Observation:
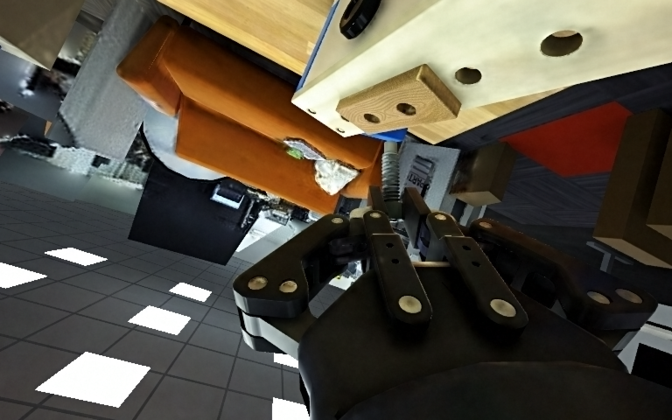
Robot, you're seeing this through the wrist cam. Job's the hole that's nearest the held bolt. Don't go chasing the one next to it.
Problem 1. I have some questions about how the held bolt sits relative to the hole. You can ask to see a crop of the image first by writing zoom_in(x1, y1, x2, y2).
zoom_in(340, 70, 480, 210)
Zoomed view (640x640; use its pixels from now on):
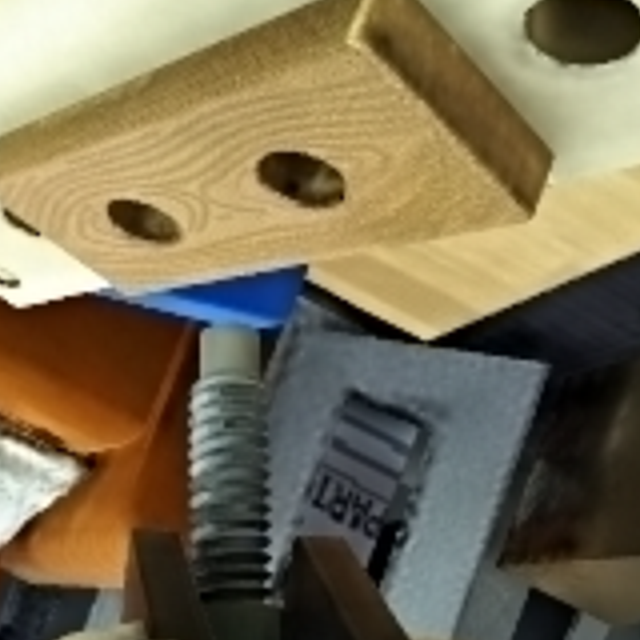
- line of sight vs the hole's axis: 60.2 degrees
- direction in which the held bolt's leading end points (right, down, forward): [0.03, -0.98, 0.18]
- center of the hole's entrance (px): (300,180)
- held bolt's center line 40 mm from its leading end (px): (230,601)
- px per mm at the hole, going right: 6.9
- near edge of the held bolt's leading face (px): (233,319)
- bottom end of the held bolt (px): (229,332)
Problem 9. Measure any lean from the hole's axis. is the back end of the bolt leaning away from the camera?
no
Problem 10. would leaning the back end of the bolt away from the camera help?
yes
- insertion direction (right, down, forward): [0.37, -0.93, 0.09]
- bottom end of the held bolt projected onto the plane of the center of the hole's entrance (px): (288,179)
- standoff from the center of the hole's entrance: 25 mm
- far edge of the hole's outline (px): (291,202)
